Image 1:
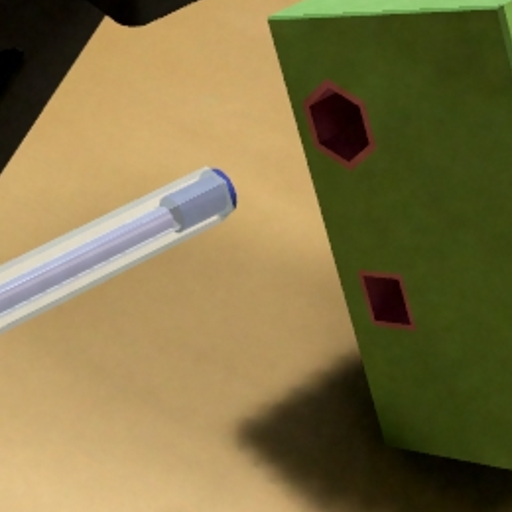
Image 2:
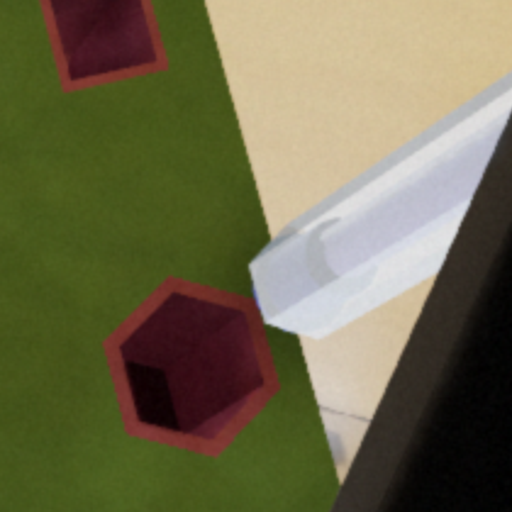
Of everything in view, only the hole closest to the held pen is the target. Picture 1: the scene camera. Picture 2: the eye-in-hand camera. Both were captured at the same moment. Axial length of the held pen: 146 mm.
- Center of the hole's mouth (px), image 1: (338, 125)
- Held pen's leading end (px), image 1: (222, 186)
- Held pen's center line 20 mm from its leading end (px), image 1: (106, 244)
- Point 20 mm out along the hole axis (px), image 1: (239, 178)
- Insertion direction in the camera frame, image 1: [0.72, -0.37, 0.59]
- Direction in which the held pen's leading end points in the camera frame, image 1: [0.77, -0.37, 0.52]
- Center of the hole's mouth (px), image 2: (192, 365)
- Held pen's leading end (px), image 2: (296, 292)
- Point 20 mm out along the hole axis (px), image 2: (264, 314)
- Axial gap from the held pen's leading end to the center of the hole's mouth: 21.5 mm
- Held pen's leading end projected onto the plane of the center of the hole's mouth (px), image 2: (216, 349)
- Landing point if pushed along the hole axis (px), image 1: (329, 129)
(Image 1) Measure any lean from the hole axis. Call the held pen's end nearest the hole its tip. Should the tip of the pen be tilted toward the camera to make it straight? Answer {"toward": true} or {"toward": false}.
{"toward": false}
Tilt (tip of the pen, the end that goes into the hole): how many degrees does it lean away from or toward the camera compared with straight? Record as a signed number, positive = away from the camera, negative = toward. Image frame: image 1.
-4°
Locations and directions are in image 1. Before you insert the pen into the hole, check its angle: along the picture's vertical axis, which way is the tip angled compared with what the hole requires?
Down
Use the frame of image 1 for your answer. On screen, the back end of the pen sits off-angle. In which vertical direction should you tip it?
Down
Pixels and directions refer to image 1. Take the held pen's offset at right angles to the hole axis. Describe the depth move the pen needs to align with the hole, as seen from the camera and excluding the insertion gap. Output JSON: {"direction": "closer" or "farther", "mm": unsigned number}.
{"direction": "closer", "mm": 2.3}
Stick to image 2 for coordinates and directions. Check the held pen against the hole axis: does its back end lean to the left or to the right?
Right
